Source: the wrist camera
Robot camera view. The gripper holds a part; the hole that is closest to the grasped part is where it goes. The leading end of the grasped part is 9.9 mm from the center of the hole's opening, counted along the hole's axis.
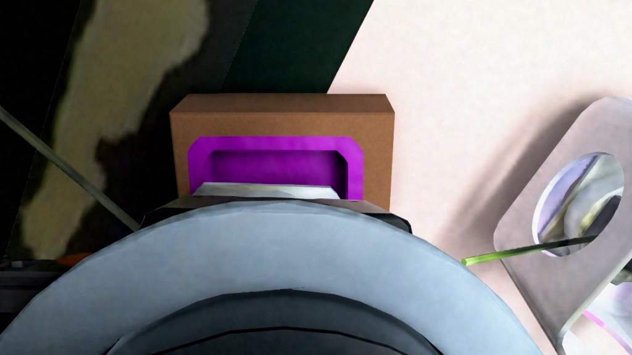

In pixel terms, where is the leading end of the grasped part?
[265, 243]
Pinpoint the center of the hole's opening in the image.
[277, 212]
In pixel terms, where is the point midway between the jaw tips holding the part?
[264, 286]
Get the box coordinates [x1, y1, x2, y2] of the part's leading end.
[191, 179, 341, 301]
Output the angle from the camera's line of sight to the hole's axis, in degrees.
26 degrees
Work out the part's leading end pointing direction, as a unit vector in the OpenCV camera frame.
[-0.07, -0.36, 0.93]
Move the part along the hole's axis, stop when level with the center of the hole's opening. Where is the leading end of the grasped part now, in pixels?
[268, 231]
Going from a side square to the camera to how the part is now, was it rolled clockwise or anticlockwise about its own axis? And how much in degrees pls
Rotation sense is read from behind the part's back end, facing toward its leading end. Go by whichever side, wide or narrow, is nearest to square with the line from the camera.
anticlockwise, 1 degree
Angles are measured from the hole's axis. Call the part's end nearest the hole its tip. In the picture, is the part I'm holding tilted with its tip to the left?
Yes
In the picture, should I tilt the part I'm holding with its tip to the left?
No
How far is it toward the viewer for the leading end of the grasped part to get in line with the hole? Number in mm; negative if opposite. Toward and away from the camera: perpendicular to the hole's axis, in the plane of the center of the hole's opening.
8.5
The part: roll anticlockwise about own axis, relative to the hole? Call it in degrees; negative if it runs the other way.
-4
